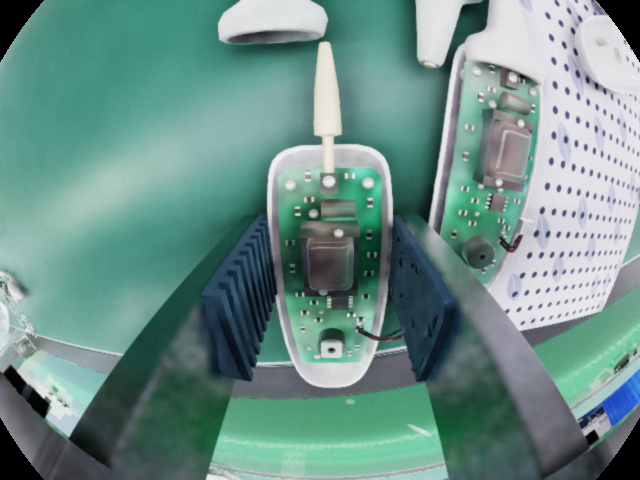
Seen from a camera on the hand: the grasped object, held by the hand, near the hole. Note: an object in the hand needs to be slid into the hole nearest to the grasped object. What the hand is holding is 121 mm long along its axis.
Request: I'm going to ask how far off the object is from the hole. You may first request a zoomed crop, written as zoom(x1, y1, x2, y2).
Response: zoom(170, 0, 510, 340)
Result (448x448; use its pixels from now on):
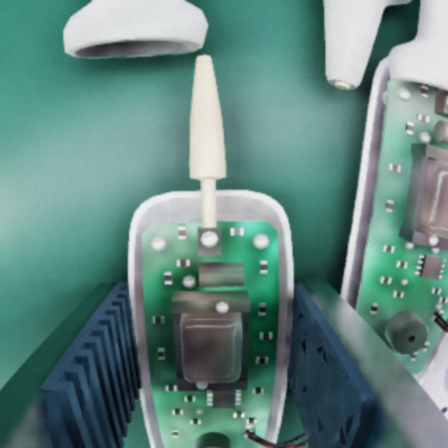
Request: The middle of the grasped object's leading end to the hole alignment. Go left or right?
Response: Left
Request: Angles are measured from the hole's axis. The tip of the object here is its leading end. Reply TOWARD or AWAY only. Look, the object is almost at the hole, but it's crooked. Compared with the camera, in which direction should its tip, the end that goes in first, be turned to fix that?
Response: TOWARD
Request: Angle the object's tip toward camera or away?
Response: toward
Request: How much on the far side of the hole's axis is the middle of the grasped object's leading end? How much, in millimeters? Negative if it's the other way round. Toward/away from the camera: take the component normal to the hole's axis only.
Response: 2
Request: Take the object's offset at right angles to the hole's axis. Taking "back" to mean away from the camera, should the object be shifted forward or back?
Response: forward
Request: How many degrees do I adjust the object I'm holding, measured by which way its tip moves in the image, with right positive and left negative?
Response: 4.1°
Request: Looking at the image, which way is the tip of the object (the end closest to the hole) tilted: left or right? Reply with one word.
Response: left
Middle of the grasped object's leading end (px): [203, 57]
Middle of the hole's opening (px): [131, 48]
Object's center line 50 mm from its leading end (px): [211, 305]
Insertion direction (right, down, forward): [0.05, -0.89, -0.46]
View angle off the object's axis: 66.7°
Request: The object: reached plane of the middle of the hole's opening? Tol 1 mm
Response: Yes
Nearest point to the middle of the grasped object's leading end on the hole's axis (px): [131, 52]
